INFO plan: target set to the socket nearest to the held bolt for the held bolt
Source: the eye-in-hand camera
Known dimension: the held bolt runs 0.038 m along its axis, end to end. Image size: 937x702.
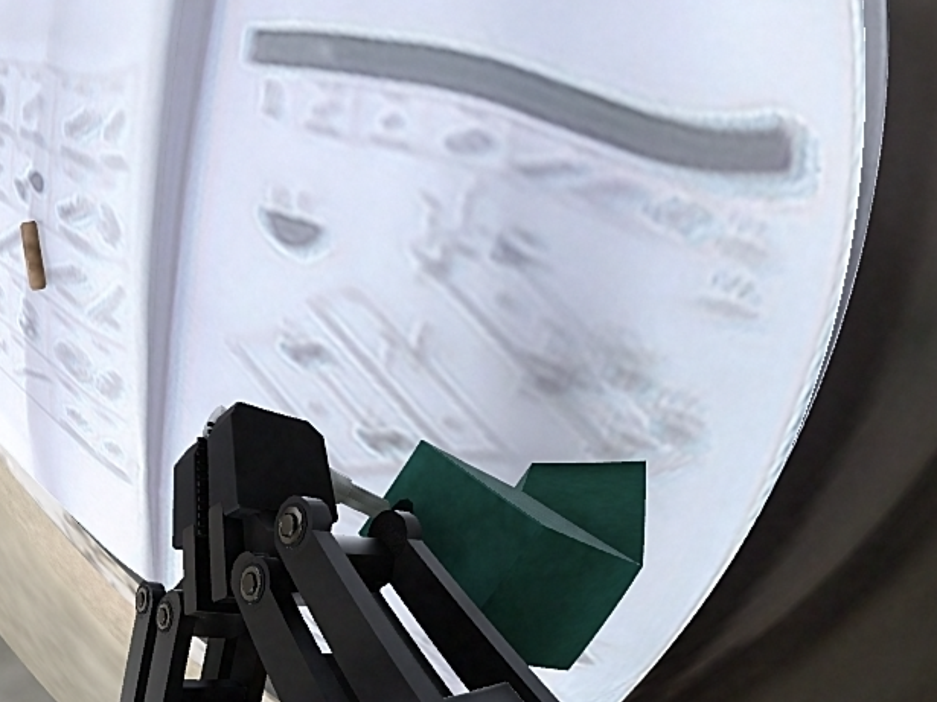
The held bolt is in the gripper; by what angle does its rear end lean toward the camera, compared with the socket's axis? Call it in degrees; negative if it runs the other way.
-1

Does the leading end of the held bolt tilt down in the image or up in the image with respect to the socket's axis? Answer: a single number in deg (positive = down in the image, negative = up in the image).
+1

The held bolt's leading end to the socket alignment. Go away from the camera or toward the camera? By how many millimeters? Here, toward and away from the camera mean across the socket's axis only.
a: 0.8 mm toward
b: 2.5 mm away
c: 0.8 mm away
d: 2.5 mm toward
d
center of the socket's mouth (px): (399, 516)
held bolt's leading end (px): (382, 510)
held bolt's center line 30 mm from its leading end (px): (251, 443)
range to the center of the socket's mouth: 11.0 cm
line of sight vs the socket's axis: 54°
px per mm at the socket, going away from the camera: 3.1
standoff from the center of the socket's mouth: 2.7 mm
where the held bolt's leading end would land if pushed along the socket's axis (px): (392, 514)
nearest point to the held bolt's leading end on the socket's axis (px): (389, 511)
